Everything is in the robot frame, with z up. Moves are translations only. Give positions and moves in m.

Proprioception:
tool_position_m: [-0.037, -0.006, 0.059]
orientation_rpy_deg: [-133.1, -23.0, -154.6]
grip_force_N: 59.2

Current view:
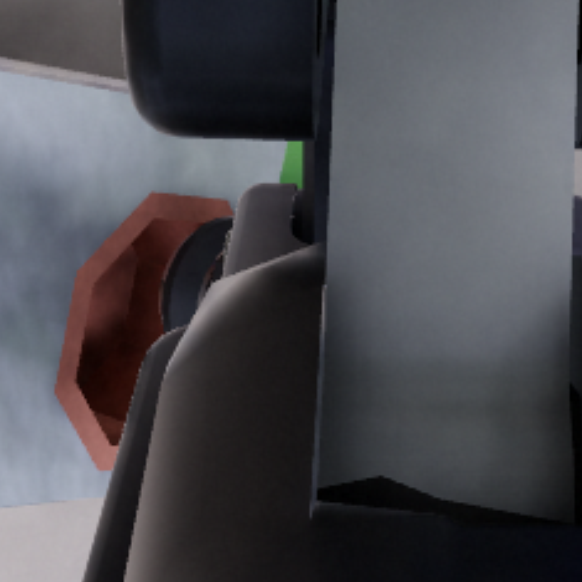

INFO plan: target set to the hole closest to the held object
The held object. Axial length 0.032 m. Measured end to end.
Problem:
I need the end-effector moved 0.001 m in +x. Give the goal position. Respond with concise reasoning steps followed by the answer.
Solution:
Now at [-0.037, -0.006, 0.059]
Move by [0.001, 0.000, 0.000]
x: -0.037 + 0.001 = -0.036
y: -0.006 + 0.000 = -0.006
z: 0.059 + 0.000 = 0.059
So: [-0.036, -0.006, 0.059]
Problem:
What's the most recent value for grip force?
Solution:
59.2 N
